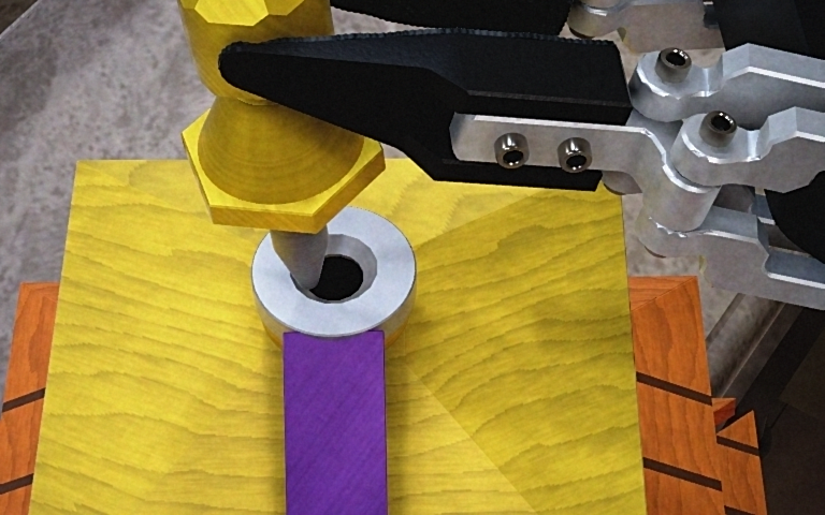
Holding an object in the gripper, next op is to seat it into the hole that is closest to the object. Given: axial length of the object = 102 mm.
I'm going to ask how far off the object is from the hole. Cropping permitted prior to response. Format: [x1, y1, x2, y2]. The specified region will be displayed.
[190, 180, 430, 420]
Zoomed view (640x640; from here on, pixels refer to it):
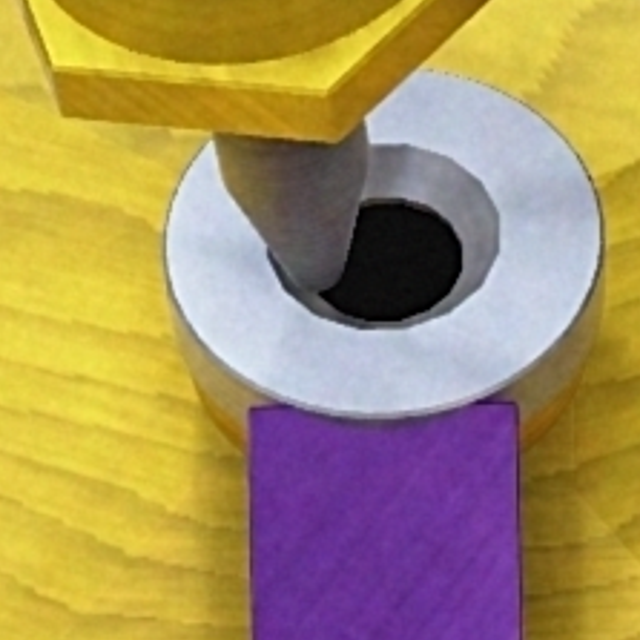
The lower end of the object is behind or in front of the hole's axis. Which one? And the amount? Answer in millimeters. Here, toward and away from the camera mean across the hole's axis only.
3.0 mm in front
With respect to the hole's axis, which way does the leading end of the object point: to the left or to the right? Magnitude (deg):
4° right
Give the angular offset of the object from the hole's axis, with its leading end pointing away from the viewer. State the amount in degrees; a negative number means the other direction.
-1
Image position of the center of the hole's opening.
[383, 235]
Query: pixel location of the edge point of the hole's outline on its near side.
[390, 323]
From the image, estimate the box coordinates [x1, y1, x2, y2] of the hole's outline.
[275, 151, 491, 322]
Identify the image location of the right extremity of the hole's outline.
[491, 227]
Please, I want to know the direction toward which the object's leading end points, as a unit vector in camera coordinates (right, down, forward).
[0.08, 0.62, 0.78]
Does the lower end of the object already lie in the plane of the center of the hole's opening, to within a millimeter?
Yes
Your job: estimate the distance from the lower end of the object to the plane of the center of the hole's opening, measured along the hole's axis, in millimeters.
0.7
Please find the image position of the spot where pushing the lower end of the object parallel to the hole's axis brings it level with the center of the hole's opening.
[317, 276]
